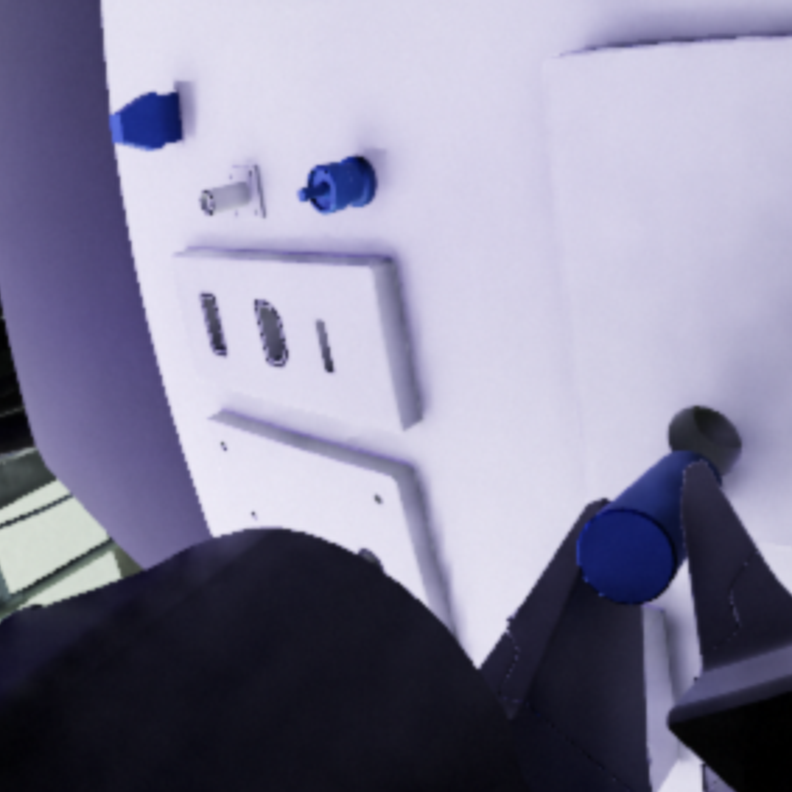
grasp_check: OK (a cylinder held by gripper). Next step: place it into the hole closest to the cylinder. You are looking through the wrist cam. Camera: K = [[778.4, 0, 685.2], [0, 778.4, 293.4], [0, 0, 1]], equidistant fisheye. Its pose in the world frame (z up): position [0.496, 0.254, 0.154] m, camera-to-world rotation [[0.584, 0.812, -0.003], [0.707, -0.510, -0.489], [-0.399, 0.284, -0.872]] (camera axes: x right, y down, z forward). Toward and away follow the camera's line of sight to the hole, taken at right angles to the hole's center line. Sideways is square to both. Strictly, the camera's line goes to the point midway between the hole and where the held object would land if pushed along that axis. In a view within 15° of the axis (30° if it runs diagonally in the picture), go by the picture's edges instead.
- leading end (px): (685, 486)
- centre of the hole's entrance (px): (703, 442)
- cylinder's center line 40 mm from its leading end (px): (639, 541)
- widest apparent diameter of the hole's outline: 79 px
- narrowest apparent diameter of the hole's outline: 64 px
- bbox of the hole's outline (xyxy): [667, 406, 741, 477]
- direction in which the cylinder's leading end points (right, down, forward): [0.19, 0.01, 0.98]
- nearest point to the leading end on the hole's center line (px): (697, 450)
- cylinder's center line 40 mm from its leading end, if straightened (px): (594, 595)
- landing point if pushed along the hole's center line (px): (692, 478)

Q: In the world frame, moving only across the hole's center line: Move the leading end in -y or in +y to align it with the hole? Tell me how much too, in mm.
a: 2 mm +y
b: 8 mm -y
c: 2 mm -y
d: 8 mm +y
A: d

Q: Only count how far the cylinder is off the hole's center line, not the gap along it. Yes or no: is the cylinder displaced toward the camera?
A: No

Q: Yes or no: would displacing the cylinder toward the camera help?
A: Yes

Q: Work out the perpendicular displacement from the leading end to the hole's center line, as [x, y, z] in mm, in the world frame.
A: [-5.7, 8.0, 0.0]

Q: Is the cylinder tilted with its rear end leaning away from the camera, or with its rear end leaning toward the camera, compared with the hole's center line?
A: toward

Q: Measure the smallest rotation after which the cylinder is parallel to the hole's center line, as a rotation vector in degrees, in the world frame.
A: [21, 7, 0]
